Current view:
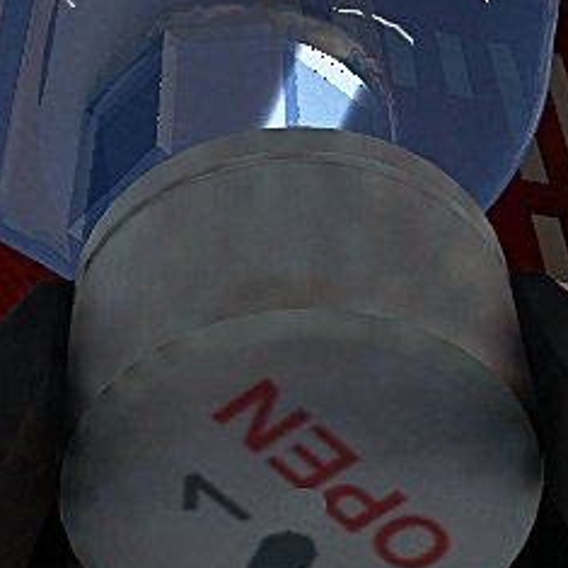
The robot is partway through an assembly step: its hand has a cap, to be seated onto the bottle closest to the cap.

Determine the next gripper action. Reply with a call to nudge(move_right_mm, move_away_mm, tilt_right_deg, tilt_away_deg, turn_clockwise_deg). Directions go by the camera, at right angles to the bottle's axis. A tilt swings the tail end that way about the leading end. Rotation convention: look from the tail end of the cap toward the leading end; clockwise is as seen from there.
nudge(-3.8, -0.3, 0, 2, 0)
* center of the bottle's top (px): (239, 274)
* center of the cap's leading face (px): (291, 305)
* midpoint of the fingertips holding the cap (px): (292, 340)
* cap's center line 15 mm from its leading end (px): (299, 452)
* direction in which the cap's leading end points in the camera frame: [-0.05, -0.48, 0.87]
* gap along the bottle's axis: 3.3 mm
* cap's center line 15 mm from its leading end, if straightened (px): (299, 459)
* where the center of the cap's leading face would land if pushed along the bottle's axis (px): (289, 275)
